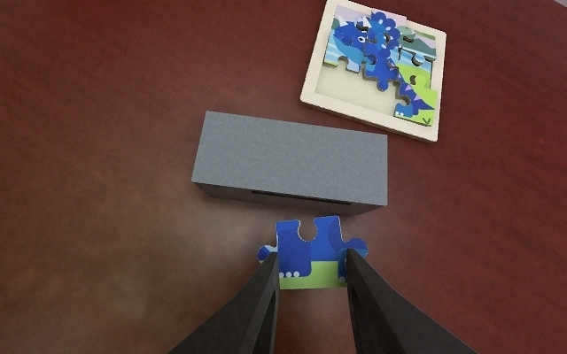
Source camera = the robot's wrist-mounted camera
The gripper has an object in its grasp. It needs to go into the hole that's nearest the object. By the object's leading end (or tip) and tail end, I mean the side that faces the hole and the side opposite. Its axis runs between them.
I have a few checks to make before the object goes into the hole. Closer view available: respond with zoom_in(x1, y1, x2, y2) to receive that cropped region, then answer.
zoom_in(210, 120, 440, 350)
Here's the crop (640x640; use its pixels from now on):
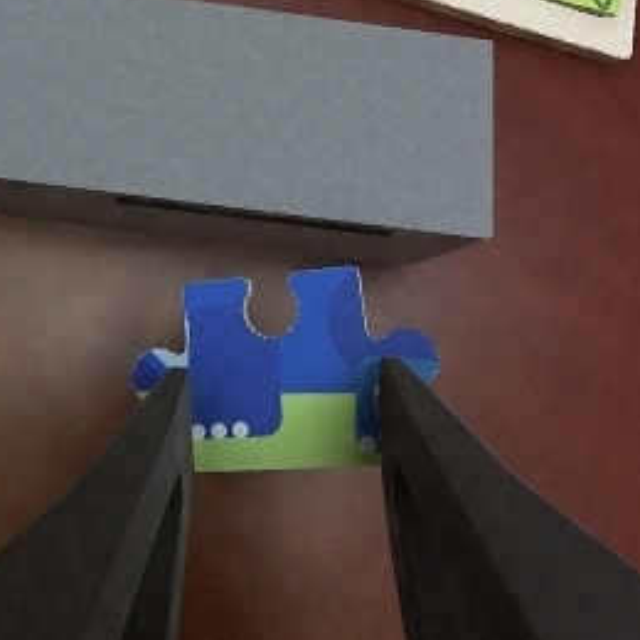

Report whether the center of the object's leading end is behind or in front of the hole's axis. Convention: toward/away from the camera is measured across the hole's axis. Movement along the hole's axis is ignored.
in front

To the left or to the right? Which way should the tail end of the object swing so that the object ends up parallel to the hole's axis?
left

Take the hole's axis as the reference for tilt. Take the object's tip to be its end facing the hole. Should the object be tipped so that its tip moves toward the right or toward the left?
Its tip should move toward the right.

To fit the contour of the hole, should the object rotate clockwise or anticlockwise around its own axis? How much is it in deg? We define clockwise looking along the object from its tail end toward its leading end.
clockwise, 21°

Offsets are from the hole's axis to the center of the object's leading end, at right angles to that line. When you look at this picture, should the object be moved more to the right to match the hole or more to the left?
left

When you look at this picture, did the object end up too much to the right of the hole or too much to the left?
right

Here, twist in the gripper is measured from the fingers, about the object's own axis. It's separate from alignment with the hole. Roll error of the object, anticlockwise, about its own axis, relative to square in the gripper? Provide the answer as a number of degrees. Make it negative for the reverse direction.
12

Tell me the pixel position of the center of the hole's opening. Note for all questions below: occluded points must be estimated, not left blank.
(254, 217)

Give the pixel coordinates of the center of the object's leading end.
(268, 275)

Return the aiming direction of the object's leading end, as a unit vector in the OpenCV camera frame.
[-0.07, -0.95, 0.29]

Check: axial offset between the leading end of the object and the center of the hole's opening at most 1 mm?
no

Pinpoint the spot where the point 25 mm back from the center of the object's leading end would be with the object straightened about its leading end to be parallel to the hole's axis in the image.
(255, 437)

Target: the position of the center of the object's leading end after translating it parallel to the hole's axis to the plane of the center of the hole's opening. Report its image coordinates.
(274, 203)

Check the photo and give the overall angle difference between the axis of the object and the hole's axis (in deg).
10°
